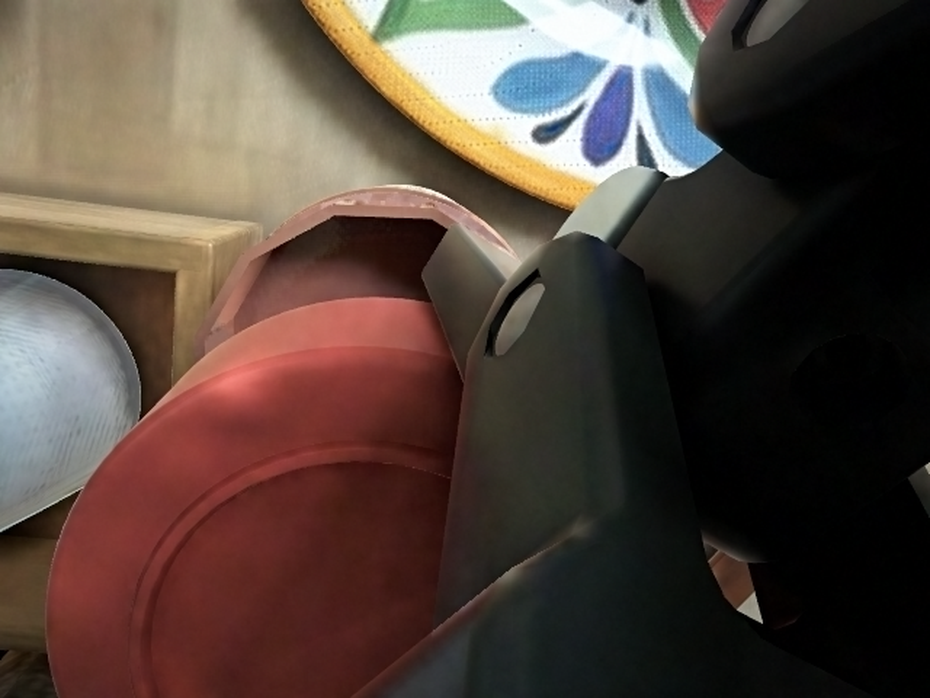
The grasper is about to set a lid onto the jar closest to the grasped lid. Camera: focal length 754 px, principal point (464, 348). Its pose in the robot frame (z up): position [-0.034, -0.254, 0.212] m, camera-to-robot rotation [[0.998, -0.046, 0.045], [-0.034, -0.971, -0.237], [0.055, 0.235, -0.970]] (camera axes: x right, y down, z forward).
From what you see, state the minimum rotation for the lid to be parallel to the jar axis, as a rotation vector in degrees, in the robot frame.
[-1, 1, 0]
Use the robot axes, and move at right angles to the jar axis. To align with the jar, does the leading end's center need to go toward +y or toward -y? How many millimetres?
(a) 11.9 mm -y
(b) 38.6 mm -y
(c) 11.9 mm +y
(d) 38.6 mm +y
c
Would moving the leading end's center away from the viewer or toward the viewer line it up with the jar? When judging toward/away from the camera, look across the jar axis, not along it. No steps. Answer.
toward
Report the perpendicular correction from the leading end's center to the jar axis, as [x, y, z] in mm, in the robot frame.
[-0.4, 11.9, 0.0]
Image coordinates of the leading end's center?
(381, 545)
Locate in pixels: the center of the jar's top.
(381, 390)
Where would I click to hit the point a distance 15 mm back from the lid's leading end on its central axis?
(371, 627)
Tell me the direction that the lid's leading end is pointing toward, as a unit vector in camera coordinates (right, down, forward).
[-0.04, -0.25, 0.97]
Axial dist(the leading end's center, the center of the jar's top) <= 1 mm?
no
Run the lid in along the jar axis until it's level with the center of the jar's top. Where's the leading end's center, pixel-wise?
(389, 474)
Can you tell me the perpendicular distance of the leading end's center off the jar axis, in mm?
12.0
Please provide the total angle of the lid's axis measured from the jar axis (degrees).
1
